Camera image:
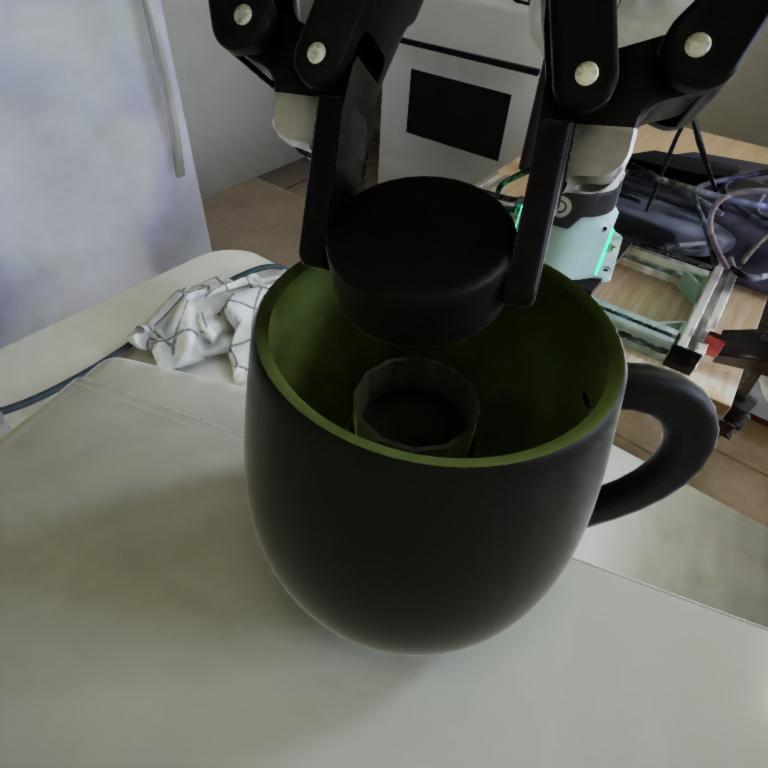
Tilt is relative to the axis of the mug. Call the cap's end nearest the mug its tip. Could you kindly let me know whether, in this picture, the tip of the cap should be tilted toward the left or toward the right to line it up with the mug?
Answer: The tip should be tilted toward the left.
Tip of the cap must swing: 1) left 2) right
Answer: 1
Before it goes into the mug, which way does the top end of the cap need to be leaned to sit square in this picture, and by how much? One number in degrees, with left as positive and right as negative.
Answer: -5.3°
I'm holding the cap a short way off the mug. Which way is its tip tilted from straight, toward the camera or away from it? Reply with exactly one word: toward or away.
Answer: away
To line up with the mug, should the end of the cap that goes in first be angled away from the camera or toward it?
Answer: toward
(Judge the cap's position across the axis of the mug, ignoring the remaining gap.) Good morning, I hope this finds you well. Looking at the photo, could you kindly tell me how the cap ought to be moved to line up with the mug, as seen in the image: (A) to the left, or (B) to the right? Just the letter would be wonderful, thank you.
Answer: B
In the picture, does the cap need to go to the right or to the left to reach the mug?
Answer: It needs to go to the right.
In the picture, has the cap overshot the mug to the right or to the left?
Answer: It has overshot to the left.
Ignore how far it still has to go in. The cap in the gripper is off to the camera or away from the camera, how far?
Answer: Away from the camera, 7.8 mm.
